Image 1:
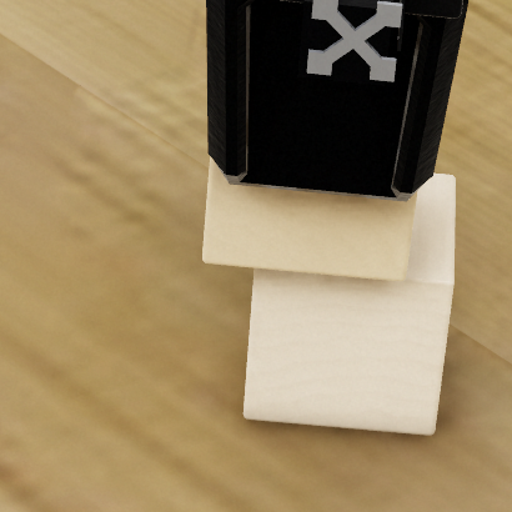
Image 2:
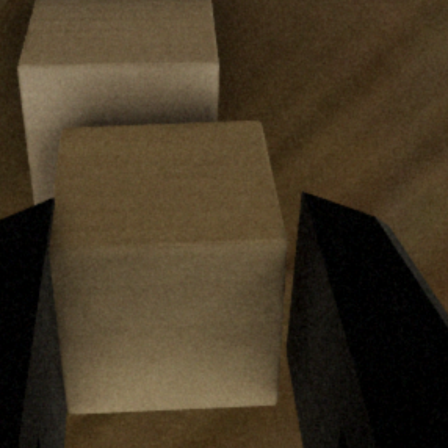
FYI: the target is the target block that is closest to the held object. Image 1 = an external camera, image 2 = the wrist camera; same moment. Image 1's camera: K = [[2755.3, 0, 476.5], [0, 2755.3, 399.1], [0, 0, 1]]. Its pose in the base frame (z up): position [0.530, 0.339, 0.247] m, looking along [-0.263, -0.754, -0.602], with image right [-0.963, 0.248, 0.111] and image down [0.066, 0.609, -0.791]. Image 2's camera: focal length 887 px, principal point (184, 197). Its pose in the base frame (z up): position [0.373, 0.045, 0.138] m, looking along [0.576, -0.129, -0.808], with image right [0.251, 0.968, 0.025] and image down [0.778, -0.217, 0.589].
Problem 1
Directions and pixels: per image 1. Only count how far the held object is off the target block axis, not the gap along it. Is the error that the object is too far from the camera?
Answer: No
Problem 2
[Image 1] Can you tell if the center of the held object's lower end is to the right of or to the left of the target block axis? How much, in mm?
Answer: Left, 7.2 mm
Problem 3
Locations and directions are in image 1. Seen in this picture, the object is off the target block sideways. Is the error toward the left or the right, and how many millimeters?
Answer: Toward the left, 7.2 mm
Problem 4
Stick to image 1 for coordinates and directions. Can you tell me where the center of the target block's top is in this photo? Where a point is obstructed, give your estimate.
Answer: (358, 216)
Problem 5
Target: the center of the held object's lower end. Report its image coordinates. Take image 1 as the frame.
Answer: (307, 216)
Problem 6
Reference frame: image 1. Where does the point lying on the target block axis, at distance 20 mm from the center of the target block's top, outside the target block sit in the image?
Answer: (370, 97)
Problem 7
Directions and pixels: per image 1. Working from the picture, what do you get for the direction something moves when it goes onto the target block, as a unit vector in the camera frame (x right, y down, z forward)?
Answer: [-0.11, 0.79, 0.60]
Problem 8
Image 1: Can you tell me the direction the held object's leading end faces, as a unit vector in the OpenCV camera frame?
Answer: [-0.13, 0.78, 0.61]
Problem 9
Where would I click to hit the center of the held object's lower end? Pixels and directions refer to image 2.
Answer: (164, 203)
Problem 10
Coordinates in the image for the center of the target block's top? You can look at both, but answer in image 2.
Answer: (122, 150)
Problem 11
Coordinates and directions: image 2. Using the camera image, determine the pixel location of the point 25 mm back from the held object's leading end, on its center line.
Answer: (169, 318)
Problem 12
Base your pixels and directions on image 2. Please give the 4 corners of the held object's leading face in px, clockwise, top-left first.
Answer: (61, 125), (261, 118), (256, 271), (79, 278)
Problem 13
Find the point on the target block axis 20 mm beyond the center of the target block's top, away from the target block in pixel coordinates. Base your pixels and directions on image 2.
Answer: (117, 235)
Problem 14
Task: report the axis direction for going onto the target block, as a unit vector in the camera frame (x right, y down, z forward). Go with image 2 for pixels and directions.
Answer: [-0.02, -0.59, 0.81]
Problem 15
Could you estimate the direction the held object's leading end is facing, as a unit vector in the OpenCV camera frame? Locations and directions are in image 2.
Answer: [-0.04, -0.58, 0.82]
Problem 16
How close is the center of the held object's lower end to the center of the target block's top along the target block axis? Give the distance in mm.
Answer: 3.2 mm
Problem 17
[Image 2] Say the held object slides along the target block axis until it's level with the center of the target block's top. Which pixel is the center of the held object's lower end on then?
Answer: (164, 190)
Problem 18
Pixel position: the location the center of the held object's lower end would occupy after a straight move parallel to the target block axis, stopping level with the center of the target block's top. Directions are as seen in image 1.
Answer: (305, 235)
